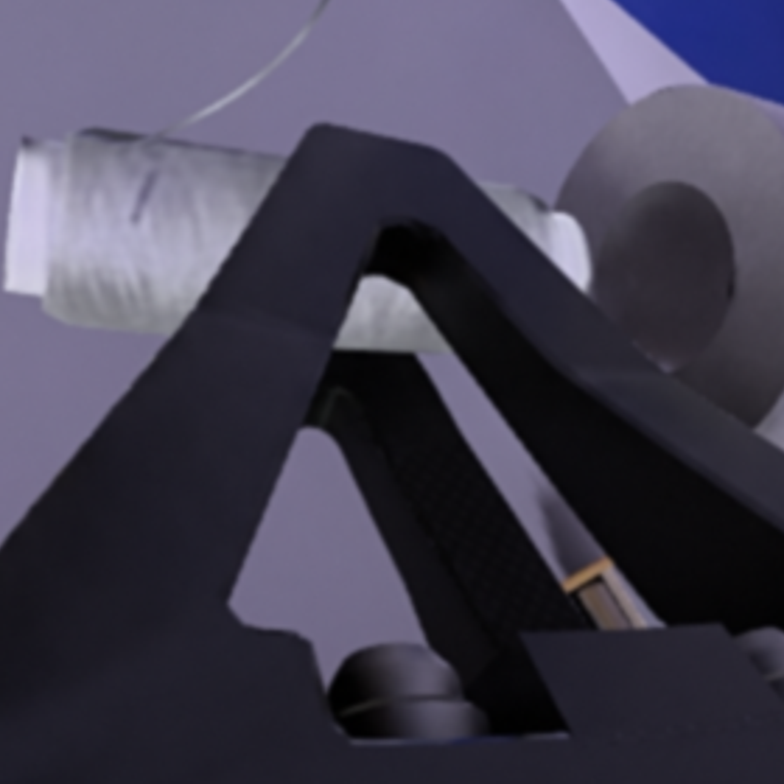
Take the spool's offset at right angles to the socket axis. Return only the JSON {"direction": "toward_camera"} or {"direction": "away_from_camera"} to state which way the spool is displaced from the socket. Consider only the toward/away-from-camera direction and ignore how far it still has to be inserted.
{"direction": "away_from_camera"}

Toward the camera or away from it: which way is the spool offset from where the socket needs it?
Away

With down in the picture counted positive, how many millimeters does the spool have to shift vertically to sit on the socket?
-1.5 mm

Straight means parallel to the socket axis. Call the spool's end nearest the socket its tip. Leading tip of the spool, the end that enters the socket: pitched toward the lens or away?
Toward the lens

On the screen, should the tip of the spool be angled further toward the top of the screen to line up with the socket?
No

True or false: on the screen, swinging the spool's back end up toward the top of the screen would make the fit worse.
False
